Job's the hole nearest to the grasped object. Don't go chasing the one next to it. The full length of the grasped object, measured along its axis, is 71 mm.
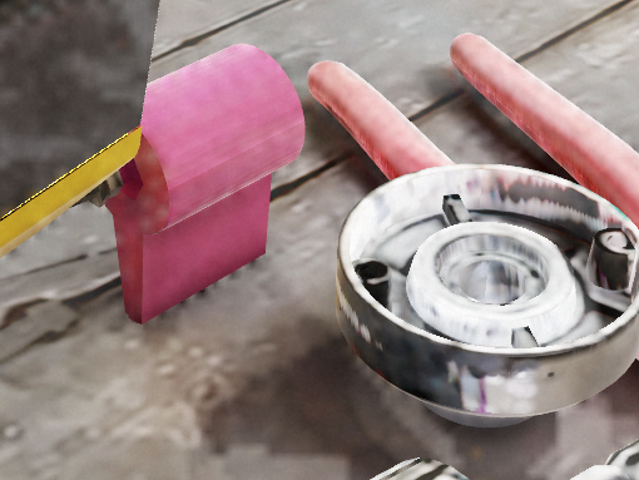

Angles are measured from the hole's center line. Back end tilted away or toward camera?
toward

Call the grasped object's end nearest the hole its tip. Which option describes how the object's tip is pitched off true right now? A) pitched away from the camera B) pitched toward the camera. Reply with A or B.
A

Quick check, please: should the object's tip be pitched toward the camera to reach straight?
Yes

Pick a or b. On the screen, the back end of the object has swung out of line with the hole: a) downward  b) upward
b

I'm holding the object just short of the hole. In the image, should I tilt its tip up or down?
Up
